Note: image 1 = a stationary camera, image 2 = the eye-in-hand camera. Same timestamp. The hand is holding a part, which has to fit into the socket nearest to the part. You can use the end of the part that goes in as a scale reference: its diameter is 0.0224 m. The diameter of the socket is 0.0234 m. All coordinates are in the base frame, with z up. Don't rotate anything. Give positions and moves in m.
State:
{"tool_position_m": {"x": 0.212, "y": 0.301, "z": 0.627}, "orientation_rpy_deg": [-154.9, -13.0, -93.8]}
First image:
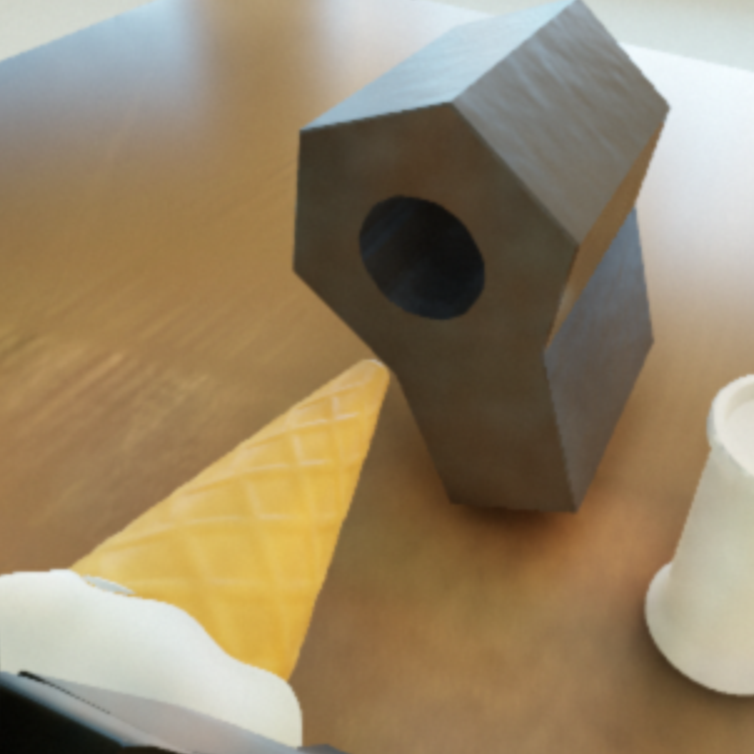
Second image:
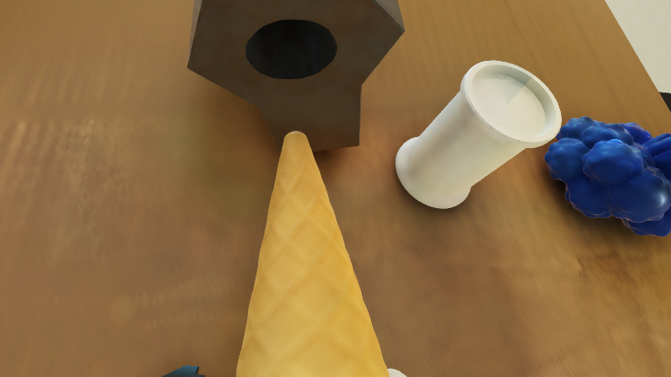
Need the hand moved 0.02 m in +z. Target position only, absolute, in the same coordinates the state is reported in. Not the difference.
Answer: {"x": 0.212, "y": 0.301, "z": 0.647}
